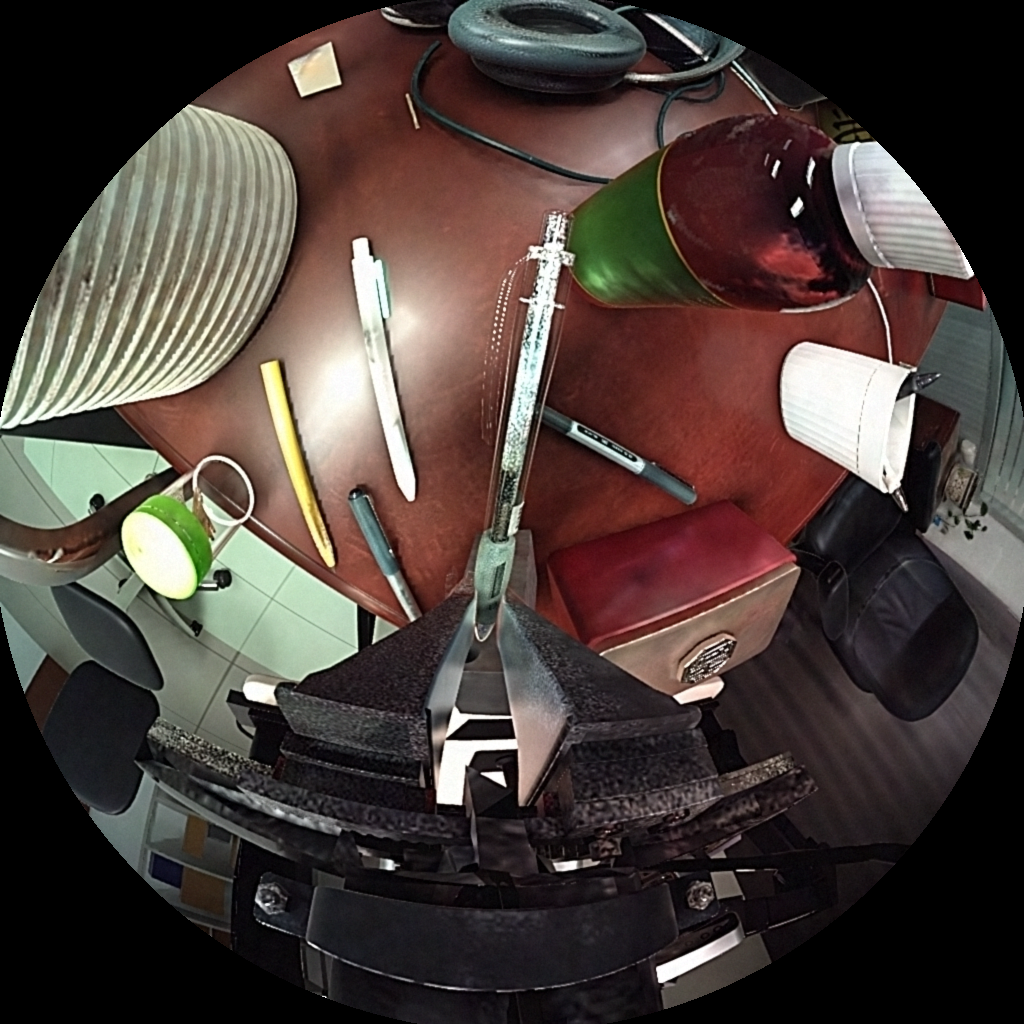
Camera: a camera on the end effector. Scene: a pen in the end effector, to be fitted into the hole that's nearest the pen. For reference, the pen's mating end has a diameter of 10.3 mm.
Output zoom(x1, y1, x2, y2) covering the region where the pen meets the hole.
zoom(420, 580, 560, 720)
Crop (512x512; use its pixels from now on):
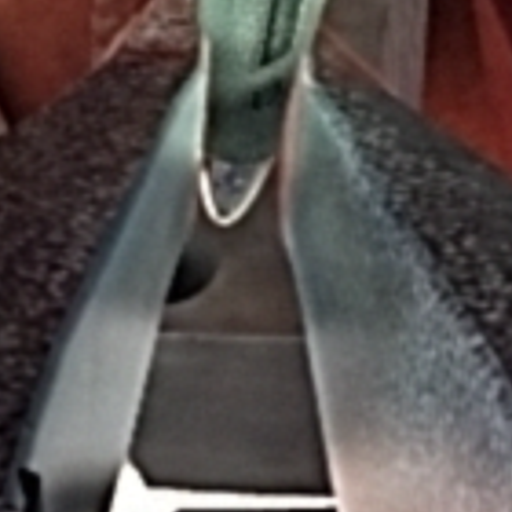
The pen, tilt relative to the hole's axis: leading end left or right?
Left
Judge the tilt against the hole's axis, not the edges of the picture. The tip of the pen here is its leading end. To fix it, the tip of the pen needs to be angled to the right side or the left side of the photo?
It needs to be angled to the right side.
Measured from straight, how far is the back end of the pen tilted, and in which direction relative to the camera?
12°, toward the camera
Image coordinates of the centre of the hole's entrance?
(168, 263)
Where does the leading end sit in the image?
(222, 213)
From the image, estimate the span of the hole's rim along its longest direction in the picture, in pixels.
104 px
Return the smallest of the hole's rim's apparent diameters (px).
79 px
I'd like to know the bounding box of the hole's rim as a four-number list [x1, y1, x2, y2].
[117, 223, 219, 304]
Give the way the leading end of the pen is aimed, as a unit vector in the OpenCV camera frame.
[-0.16, 0.78, 0.60]
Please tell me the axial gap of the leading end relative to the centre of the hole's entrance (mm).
7.5 mm
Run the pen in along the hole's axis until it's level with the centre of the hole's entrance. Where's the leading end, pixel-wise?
(235, 253)
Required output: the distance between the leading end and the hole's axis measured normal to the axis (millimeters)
7.9 mm
